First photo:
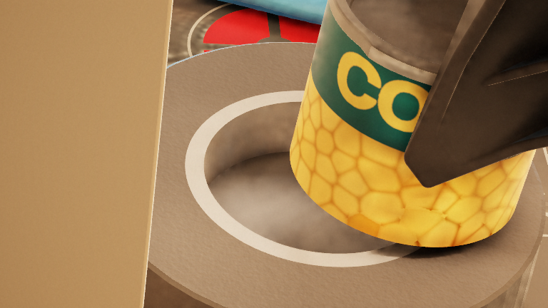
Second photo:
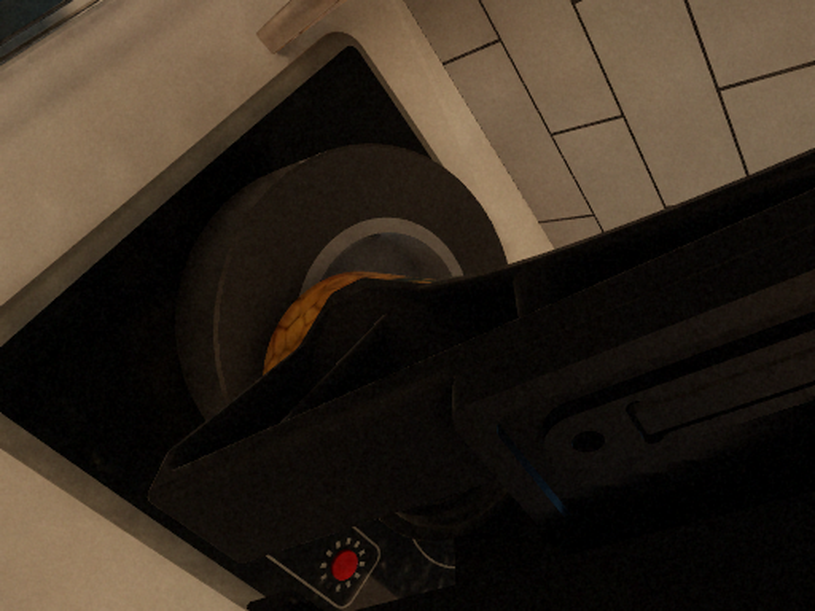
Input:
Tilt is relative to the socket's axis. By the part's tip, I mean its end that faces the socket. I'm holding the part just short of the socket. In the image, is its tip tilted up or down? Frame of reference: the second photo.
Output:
Up
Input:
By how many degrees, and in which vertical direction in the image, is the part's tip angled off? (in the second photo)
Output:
5° up
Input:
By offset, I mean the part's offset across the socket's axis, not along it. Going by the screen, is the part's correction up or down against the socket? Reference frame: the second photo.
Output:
The correction is up on the screen.
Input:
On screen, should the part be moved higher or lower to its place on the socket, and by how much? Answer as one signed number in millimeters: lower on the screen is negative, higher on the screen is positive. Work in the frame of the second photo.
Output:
+17 mm
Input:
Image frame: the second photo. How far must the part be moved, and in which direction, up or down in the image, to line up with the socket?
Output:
17 mm up
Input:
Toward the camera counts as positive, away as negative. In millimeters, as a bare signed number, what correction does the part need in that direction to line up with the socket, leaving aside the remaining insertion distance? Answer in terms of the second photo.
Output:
-15
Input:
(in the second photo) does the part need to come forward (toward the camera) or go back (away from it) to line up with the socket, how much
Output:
back, 15 mm
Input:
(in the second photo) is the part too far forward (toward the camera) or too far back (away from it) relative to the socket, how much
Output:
too far forward, 15 mm
